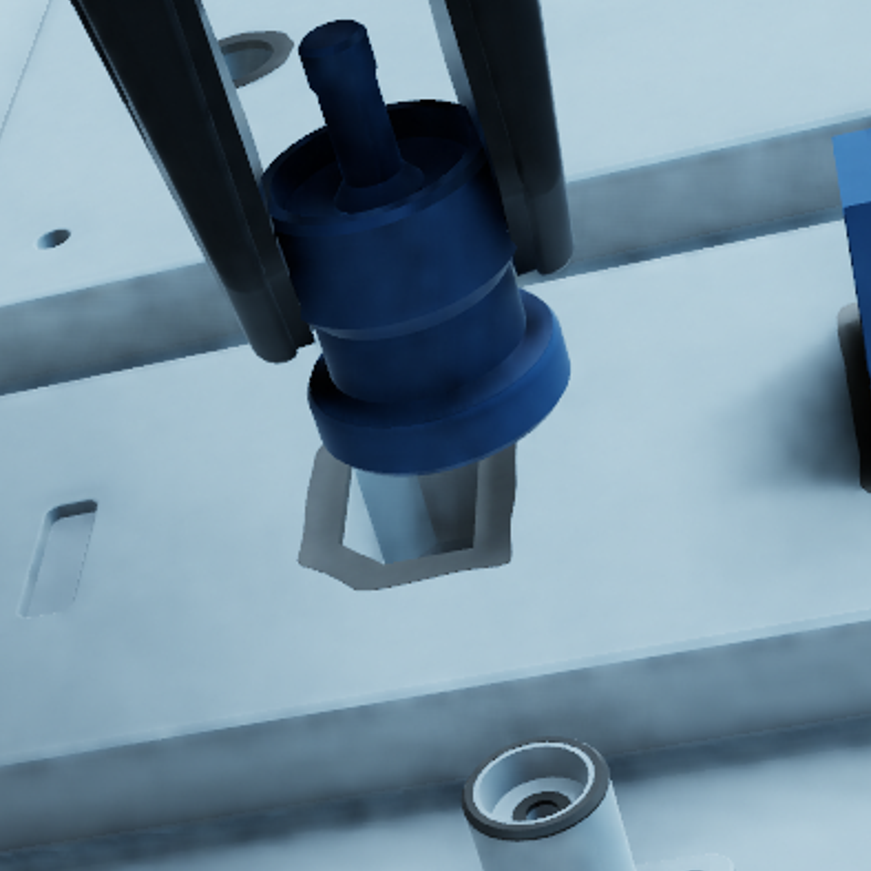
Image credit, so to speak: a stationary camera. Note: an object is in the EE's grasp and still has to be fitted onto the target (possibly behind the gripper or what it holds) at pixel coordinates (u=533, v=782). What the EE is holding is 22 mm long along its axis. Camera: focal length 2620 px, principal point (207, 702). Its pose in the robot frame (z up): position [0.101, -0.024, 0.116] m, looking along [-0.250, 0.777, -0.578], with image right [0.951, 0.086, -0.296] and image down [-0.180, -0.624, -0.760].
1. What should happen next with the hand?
Shift the object 1.3 mm left and 6.1 mm closer to the camera. Then slide it straight on.

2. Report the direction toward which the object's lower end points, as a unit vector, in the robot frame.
[0.01, 0.01, -1.00]

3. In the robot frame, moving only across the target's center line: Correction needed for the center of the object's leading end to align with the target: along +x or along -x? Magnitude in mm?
0.3 mm -x

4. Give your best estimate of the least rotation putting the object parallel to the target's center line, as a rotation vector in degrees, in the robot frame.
[0, 1, 0]
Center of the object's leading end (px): (445, 403)
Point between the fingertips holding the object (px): (417, 266)
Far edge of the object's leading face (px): (427, 341)
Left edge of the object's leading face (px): (322, 443)
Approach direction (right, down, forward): [0.30, 0.76, 0.58]
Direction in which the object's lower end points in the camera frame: [0.31, 0.75, 0.58]
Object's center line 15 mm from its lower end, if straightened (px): (372, 152)
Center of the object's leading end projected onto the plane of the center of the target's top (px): (536, 711)
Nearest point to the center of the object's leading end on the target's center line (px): (438, 469)
